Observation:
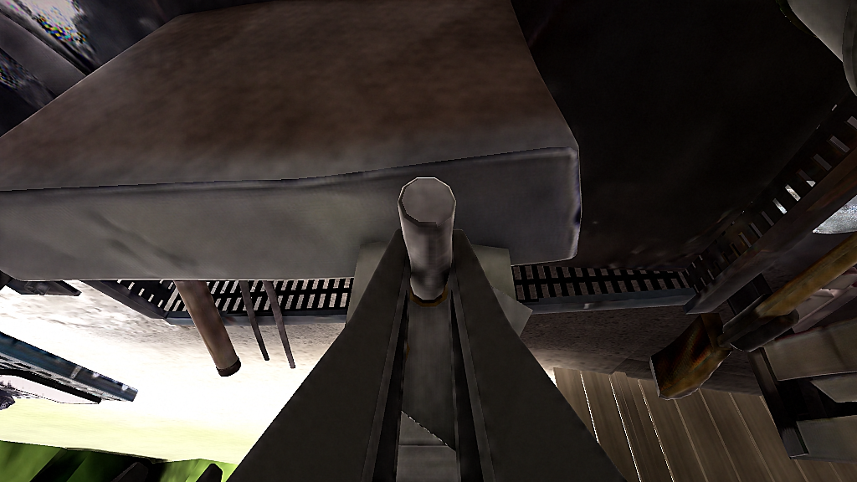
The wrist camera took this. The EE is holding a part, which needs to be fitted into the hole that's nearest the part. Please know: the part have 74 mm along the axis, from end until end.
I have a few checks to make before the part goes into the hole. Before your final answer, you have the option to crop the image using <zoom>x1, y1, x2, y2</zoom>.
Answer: <zoom>360, 200, 500, 340</zoom>
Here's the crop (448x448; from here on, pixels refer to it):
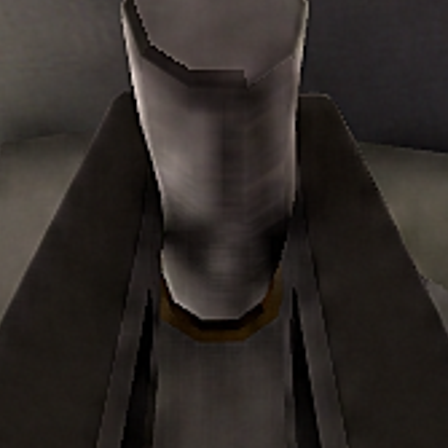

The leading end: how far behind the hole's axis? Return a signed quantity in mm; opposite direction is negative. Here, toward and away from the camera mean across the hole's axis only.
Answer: -1

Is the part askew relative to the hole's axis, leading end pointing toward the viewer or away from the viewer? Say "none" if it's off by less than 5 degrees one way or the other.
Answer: away

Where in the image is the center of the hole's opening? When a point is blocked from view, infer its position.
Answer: [217, 281]

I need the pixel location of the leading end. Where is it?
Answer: [217, 271]

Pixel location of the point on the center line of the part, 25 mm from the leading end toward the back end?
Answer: [220, 226]

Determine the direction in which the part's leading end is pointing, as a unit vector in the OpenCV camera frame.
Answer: [-0.01, 0.28, 0.96]

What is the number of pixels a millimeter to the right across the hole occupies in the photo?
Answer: 8.9

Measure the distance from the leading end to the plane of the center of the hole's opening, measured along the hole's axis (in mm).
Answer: 5

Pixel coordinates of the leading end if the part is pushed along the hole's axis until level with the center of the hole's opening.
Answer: [216, 285]

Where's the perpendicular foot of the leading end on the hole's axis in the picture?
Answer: [218, 266]
